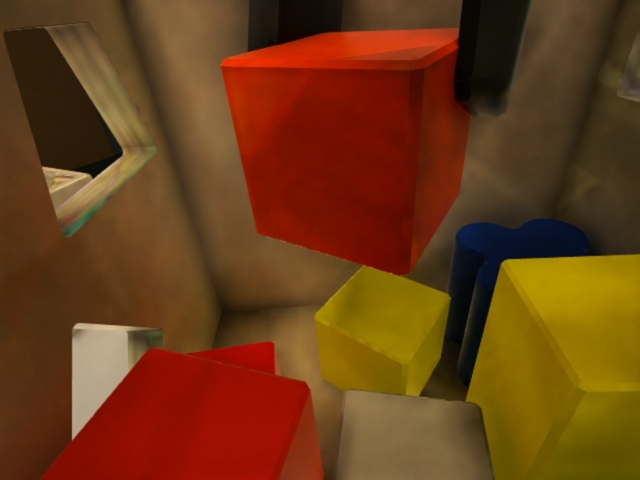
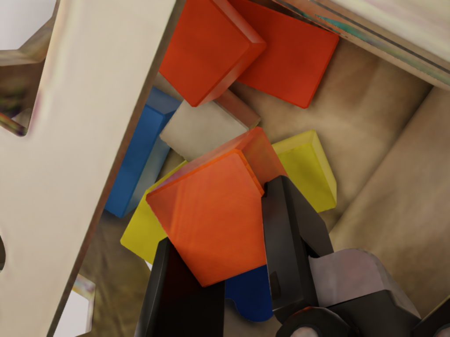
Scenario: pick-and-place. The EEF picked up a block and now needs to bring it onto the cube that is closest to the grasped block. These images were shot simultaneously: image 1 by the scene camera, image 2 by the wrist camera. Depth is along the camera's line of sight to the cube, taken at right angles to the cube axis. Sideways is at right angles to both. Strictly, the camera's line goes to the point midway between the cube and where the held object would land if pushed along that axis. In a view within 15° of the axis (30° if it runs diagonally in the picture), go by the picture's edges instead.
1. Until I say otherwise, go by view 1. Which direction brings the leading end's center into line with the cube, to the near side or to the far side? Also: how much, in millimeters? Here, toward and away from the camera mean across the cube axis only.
Far side, 17 mm
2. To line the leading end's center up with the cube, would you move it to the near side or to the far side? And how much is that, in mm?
Far side, 17 mm
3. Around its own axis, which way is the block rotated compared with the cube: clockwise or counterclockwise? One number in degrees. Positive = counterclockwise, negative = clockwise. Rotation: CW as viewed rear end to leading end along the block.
6
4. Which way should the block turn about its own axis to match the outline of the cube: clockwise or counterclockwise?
Clockwise
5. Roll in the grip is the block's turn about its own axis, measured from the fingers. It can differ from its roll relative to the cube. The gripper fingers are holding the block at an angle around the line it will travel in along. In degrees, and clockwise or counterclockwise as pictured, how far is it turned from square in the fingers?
4 degrees, clockwise
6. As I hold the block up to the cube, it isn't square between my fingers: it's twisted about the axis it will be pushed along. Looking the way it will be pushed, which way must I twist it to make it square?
Counterclockwise
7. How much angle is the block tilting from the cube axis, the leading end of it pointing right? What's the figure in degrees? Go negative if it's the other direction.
0
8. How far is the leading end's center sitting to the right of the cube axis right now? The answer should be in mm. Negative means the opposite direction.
-5
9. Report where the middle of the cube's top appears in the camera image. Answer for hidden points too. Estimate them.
(382, 304)
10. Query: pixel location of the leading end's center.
(361, 214)
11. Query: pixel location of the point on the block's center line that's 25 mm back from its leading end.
(357, 67)
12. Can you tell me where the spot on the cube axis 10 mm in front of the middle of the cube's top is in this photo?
(383, 277)
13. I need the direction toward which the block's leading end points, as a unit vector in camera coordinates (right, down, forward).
[0.08, 0.82, 0.56]
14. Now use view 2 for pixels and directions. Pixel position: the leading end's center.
(242, 185)
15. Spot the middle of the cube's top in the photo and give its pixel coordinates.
(290, 186)
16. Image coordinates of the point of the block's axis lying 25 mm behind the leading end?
(220, 218)
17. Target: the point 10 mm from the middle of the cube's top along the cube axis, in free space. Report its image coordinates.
(287, 195)
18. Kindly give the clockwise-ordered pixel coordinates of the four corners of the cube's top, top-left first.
(244, 166), (311, 141), (338, 207), (271, 227)
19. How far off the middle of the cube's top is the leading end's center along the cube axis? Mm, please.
40 mm
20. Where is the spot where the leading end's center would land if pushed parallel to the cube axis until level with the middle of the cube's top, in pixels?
(264, 152)
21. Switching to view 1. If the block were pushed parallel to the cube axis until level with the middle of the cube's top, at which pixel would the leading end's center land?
(363, 352)
